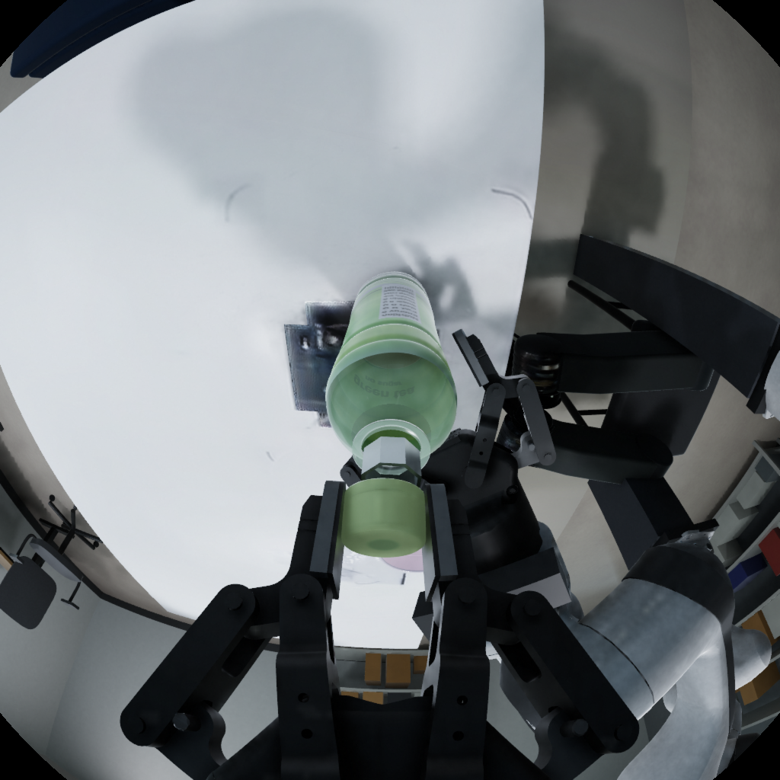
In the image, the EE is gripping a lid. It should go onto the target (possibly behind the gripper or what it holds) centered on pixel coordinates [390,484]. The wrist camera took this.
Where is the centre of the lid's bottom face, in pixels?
(384, 499)
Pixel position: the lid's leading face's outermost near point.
(384, 478)
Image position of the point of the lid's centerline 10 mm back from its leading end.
(383, 524)
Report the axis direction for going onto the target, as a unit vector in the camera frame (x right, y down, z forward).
[0.01, -0.53, 0.85]
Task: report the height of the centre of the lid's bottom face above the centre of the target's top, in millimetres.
7 mm
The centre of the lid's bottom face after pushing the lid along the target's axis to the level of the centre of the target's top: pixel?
(385, 484)
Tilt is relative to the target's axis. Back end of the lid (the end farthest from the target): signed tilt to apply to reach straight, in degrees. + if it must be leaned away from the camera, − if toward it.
-12°
